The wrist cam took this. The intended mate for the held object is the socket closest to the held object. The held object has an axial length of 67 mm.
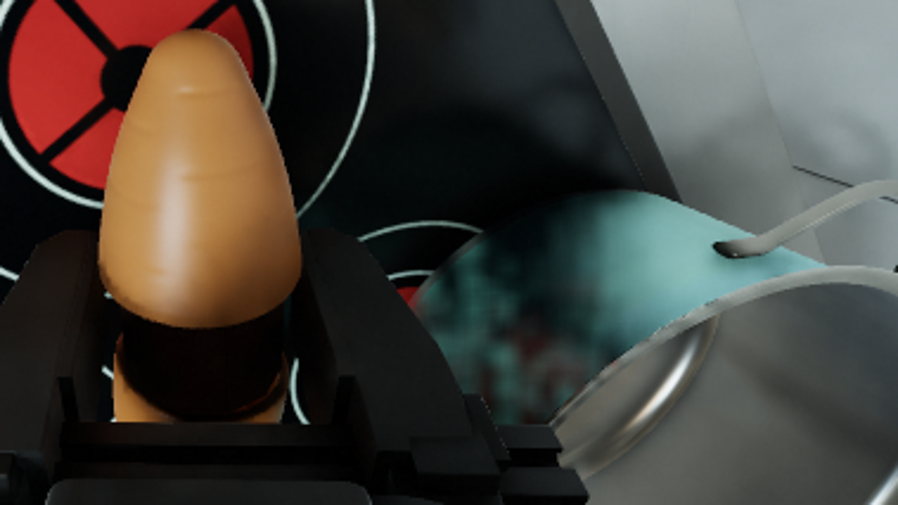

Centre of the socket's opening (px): (201, 354)
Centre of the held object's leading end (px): (202, 352)
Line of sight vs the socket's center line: 51°
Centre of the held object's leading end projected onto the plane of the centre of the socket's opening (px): (200, 370)
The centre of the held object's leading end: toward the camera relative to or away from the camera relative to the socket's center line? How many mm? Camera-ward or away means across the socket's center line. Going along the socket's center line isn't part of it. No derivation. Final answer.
5.1 mm toward
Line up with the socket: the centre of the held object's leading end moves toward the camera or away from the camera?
Away
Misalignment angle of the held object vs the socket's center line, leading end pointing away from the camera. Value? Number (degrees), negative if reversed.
5
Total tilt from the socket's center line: 8°
